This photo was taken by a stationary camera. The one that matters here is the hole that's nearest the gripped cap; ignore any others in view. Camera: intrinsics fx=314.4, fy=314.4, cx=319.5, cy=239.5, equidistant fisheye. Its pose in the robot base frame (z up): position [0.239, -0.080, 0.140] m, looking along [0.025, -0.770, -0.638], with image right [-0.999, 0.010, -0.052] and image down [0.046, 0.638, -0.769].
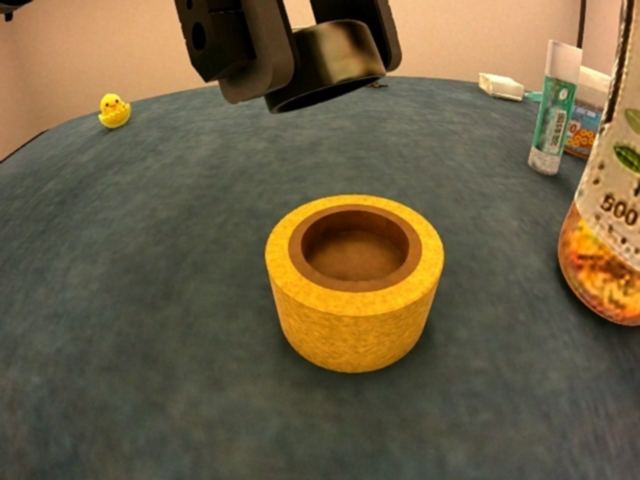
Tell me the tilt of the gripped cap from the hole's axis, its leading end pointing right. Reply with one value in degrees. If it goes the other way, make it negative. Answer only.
19.0
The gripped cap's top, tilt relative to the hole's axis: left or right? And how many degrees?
19.0° left
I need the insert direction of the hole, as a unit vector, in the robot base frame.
[0.00, 0.00, -1.00]
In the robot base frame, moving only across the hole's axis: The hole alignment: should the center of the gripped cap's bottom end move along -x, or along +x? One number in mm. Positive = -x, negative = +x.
5.9
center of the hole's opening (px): [355, 241]
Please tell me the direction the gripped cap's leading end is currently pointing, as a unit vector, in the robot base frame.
[-0.30, 0.34, -0.89]
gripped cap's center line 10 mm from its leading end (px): [314, 60]
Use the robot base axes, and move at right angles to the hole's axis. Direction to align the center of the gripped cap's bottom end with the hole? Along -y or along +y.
+y
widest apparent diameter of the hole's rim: 109 px
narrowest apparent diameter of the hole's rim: 71 px
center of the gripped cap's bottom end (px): [328, 96]
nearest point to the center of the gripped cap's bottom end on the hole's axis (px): [356, 102]
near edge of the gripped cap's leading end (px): [317, 91]
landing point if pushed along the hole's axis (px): [333, 227]
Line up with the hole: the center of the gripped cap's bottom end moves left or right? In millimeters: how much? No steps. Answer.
6.3 mm right
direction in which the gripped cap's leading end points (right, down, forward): [0.35, 0.89, 0.30]
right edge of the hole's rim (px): [409, 241]
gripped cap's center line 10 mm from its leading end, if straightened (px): [327, 56]
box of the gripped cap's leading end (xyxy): [271, 74, 387, 118]
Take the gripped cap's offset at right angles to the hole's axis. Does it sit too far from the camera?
Yes.
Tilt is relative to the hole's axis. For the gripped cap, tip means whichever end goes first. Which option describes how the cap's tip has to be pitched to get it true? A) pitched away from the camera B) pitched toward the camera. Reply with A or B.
A
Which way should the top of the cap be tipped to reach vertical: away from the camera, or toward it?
toward
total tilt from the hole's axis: 27.0°
